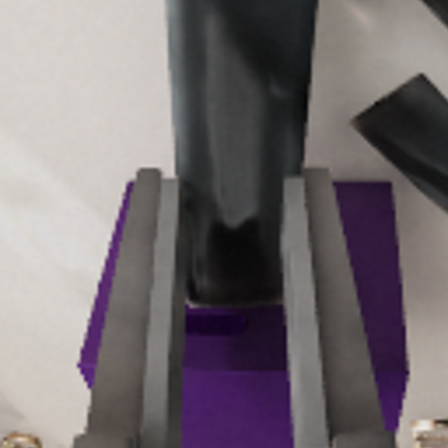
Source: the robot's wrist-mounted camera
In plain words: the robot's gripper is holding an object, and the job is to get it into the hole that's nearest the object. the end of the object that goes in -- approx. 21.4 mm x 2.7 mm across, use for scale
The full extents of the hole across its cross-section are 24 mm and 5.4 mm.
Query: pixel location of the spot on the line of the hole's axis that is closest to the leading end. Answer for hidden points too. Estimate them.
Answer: (186, 309)
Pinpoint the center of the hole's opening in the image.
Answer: (190, 323)
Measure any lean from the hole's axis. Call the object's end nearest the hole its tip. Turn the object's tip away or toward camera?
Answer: toward
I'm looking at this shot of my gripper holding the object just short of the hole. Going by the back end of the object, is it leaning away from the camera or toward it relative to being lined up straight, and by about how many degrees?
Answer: Toward the camera, 2°
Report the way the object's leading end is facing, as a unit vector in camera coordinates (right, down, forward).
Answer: [-0.06, 0.73, 0.68]
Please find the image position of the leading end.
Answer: (238, 301)
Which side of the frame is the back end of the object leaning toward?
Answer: Right
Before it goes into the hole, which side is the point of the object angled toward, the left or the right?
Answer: It's angled toward the left.
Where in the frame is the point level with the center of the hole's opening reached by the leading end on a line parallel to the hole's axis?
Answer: (240, 316)
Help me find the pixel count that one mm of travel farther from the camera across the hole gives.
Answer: 3.8
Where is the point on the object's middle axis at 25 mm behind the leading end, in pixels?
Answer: (239, 217)
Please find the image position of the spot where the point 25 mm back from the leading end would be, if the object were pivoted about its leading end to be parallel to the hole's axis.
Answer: (227, 215)
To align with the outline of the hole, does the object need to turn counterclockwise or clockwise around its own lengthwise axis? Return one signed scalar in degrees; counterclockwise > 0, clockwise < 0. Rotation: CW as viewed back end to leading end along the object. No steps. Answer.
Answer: -7
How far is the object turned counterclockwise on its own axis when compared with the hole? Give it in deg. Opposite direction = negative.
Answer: 7
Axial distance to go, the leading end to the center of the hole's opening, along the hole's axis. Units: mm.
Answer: 5.1 mm
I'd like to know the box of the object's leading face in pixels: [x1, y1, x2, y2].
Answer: [186, 295, 291, 307]
